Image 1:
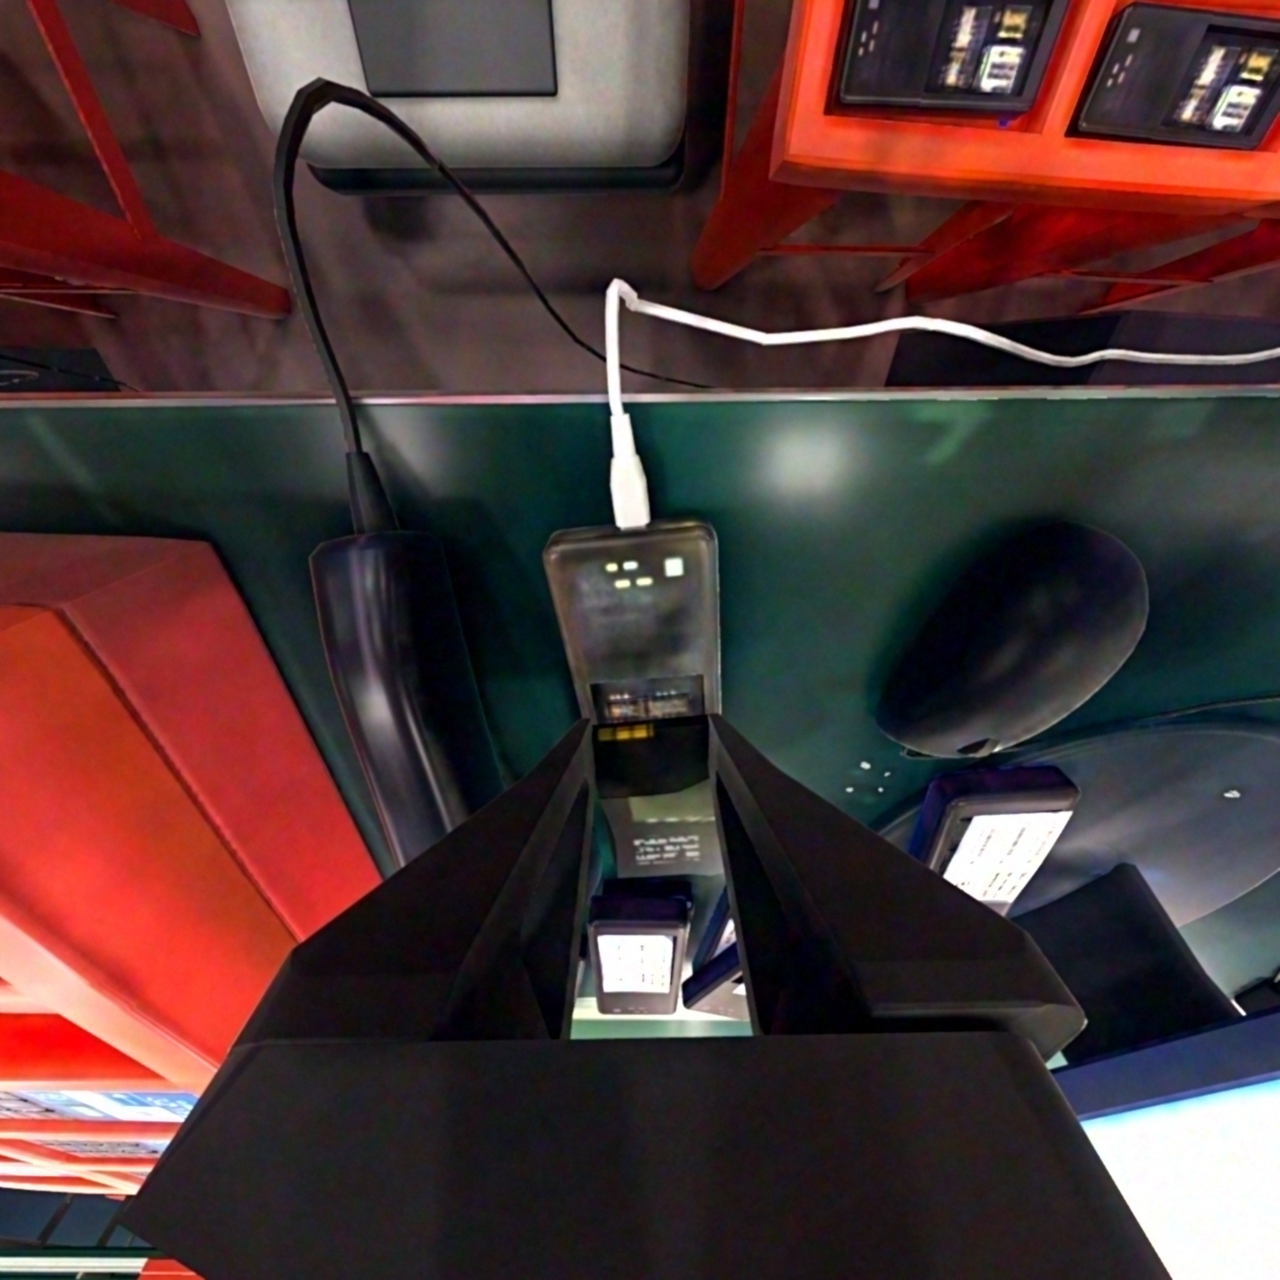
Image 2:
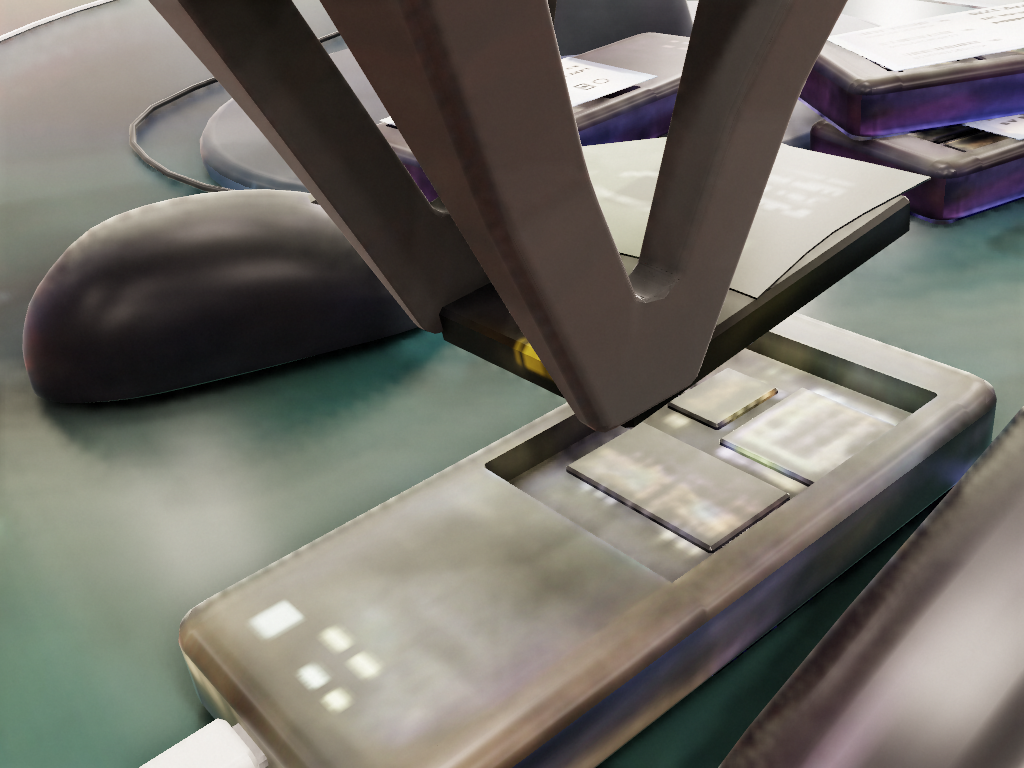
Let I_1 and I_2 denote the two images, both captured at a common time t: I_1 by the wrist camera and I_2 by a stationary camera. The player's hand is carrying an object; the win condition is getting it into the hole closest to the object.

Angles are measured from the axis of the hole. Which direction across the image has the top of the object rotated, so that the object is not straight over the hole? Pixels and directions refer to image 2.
Left
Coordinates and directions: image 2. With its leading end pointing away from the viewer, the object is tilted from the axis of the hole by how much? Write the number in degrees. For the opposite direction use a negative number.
4
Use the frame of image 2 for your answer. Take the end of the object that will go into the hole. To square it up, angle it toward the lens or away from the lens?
Toward the lens
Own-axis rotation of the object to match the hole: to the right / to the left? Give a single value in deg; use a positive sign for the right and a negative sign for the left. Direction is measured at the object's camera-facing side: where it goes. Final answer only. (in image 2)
-1
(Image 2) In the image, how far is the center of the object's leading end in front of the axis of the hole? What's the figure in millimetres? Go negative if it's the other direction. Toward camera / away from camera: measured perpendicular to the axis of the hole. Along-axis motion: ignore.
2.8
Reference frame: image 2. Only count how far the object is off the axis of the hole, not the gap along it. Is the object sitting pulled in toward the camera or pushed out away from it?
Pulled in toward the camera, 2.8 mm.
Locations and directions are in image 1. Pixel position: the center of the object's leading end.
[658, 789]
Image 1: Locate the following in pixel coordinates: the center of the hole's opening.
[654, 741]
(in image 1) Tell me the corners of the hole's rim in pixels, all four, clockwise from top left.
[587, 683], [704, 673], [709, 789], [613, 796]
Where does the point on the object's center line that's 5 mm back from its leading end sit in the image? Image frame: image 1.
[658, 802]
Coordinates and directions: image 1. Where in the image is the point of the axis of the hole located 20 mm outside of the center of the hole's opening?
[655, 789]
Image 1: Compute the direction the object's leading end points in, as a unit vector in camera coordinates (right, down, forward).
[0.01, -0.46, 0.89]
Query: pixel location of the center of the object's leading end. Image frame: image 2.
[678, 287]
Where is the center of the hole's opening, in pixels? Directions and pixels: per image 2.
[712, 429]
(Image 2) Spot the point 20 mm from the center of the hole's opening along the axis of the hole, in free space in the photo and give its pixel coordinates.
[710, 303]
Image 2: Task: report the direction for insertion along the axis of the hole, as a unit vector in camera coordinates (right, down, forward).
[0.11, 0.86, 0.50]
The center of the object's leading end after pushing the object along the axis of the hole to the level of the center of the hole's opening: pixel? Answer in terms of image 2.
[683, 441]
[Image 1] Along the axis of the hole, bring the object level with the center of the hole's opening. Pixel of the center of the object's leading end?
[655, 731]
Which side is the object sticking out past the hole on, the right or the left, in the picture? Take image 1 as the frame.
right
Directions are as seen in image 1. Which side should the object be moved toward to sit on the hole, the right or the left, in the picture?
left
